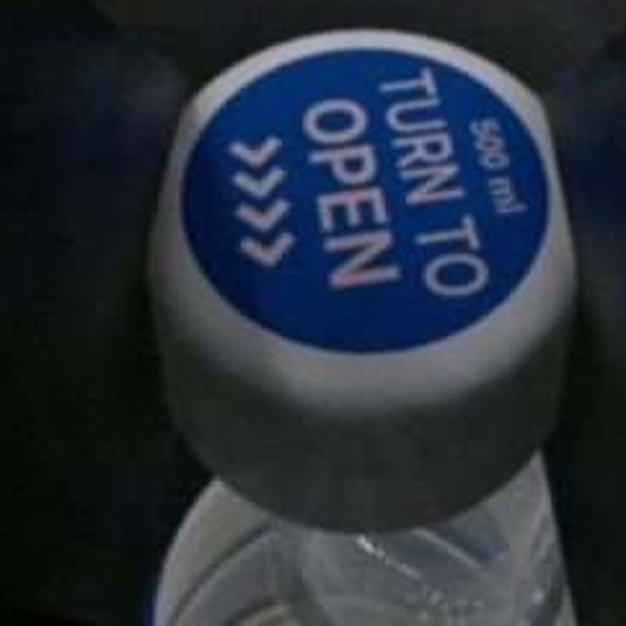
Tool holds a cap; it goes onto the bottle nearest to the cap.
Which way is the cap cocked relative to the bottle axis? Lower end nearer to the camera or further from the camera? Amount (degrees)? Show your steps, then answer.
Lower end at [365, 318]
10 mm back along its center line: [365, 240]
If it were straight, that would be at [378, 240]
The difference has a component of 3.4 px nearer to the camera
At about 12.18 px/mm, that's 3.4 / 12.18 = 0.3 mm
Its rear end leans asin(0.3 / 10) = 2° that way, so its lower end points further from the camera
Answer: further, 2 degrees
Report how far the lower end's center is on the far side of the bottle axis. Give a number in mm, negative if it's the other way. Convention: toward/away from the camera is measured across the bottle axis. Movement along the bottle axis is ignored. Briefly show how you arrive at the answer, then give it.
Lower end at [365, 318], bottle at [445, 447]
Gap along the axis ≈ 33.7 mm
Pushed straight on, it lands at [332, 519]
Its miss has a component of 100.9 px nearer to the camera
Scale that way ≈ 10.51 px/mm
Offset = 100.9 / 10.51 = 9.6 mm
Answer: -9.6
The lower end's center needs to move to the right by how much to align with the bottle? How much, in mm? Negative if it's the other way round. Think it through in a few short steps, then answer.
Lower end at [365, 318], bottle at [445, 447]
Gap along the axis ≈ 33.7 mm
Pushed straight on, it lands at [332, 519]
Its miss has a component of 94.4 px to the left
Scale that way ≈ 10.61 px/mm
Offset = 94.4 / 10.61 = 8.9 mm
Answer: 8.9
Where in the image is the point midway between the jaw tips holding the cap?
[367, 96]
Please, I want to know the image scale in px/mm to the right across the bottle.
10.4
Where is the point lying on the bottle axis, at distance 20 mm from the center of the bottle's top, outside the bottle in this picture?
[475, 336]
